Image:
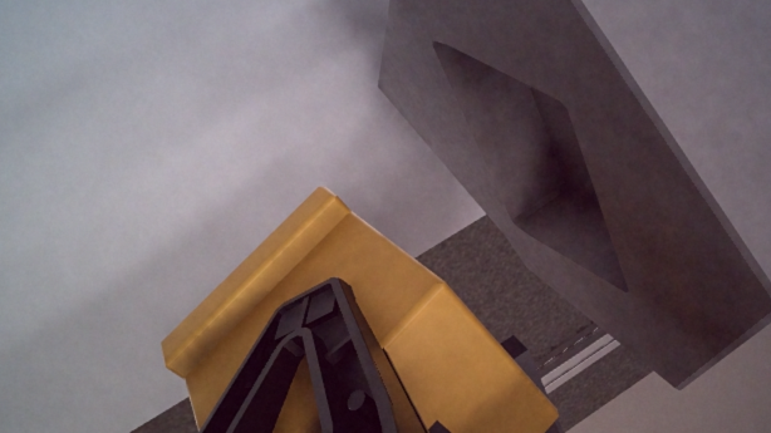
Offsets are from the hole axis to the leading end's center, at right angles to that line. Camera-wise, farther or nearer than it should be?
Nearer
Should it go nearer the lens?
No
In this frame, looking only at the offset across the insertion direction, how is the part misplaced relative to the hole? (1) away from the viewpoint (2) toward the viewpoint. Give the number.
2
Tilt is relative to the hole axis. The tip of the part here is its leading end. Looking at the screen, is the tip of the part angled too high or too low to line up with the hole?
Too high
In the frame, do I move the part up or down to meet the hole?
up
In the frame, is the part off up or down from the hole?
down
